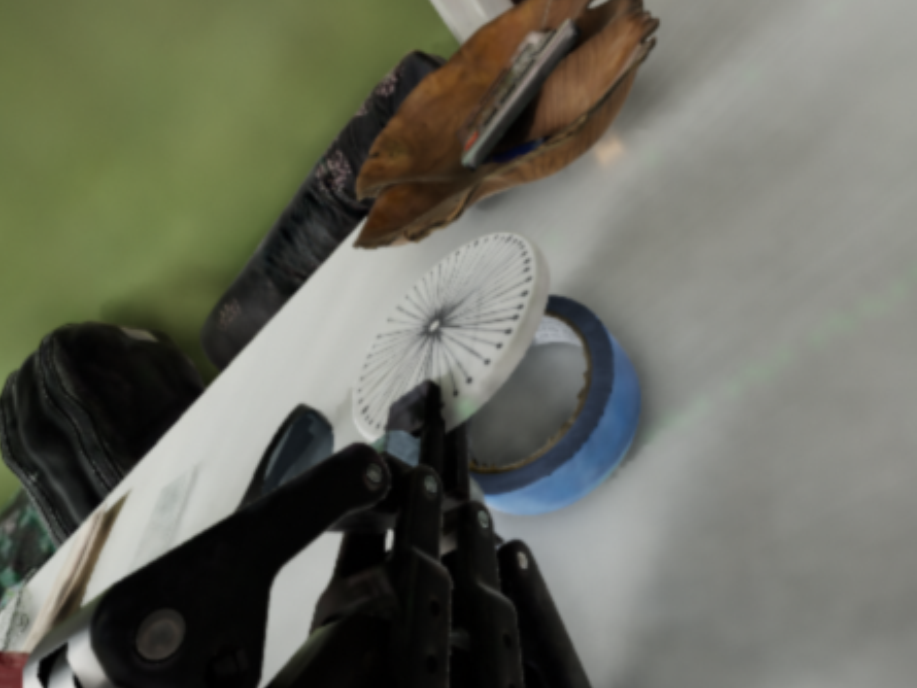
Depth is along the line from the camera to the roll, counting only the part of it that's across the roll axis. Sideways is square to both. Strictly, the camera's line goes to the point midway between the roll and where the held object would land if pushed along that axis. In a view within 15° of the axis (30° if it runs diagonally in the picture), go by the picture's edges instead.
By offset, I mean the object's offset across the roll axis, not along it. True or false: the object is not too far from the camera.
False
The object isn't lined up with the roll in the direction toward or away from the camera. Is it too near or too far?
Too far
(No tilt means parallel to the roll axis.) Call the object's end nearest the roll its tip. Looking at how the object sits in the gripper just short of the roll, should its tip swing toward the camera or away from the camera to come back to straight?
Its tip should swing 7° away from the camera.
